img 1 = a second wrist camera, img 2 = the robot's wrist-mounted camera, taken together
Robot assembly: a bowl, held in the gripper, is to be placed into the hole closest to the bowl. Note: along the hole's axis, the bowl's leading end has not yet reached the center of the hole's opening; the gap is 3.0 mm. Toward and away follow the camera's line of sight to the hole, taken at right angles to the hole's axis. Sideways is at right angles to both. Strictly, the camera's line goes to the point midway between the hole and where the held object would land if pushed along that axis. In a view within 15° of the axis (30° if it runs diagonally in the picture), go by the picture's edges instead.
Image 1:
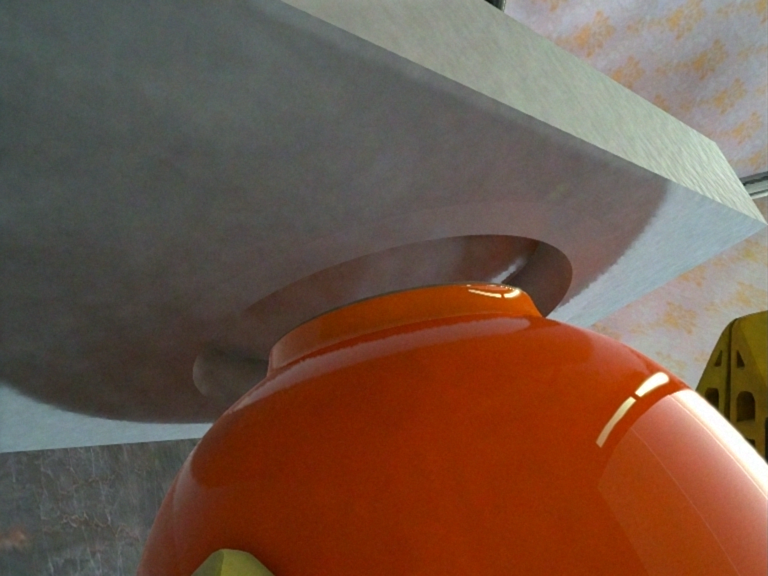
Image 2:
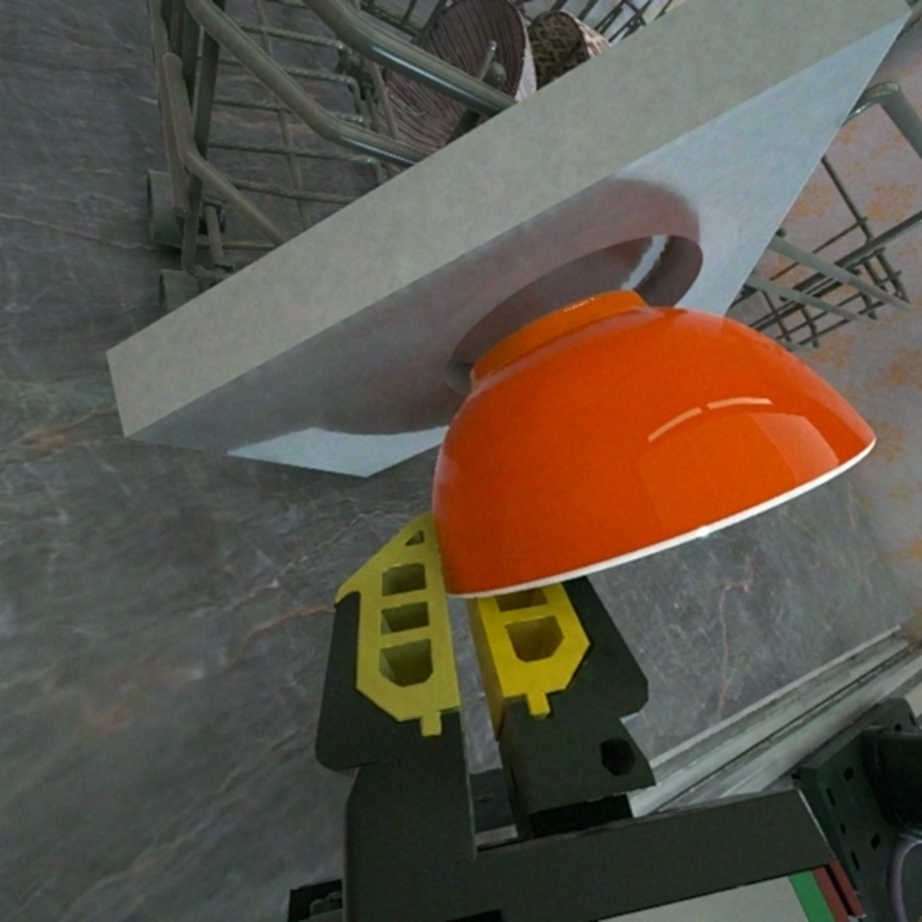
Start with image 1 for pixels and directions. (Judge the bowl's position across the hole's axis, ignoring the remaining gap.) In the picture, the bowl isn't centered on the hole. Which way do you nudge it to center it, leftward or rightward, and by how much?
Leftward, 2.9 mm
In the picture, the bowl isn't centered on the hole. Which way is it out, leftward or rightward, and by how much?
Rightward, 2.9 mm
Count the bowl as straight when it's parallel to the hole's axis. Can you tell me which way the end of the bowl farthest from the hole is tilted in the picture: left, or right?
Left
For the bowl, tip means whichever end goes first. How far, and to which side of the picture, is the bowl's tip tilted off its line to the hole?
5° to the right
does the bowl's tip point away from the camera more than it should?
no
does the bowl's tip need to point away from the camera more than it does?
yes
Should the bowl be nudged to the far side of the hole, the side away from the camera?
Yes
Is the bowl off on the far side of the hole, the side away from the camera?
No
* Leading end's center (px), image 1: (401, 332)
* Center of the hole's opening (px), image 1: (389, 341)
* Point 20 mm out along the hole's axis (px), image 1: (415, 427)
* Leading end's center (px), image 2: (550, 339)
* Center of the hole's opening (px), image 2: (568, 333)
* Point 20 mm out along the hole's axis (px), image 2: (593, 388)
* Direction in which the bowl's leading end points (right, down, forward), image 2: [-0.37, -0.92, 0.09]
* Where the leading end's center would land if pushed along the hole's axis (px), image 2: (547, 331)
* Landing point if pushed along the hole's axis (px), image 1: (396, 319)
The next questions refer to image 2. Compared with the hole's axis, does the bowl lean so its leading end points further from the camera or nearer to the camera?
Nearer
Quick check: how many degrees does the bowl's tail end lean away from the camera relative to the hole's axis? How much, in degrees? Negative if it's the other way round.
+7
